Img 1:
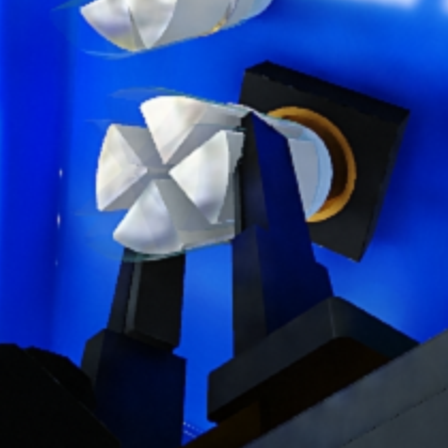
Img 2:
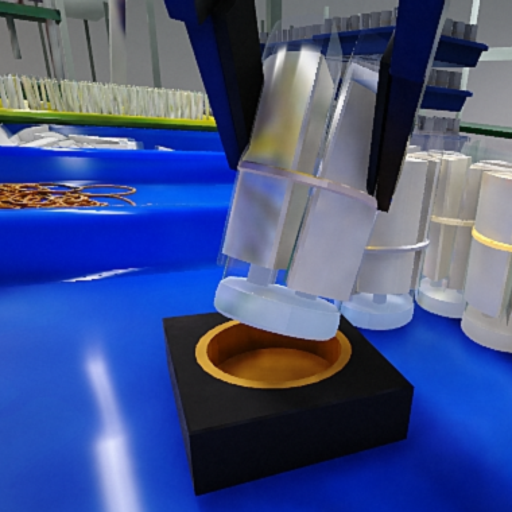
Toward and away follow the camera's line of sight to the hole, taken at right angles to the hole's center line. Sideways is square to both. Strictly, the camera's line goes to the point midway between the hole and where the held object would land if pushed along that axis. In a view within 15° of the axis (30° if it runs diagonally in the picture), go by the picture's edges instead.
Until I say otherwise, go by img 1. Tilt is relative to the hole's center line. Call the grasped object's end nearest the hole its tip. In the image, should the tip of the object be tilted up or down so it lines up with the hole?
up
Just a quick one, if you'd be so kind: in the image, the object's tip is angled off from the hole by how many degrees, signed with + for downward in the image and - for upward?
+20°
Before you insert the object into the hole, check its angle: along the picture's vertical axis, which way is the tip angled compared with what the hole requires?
Down
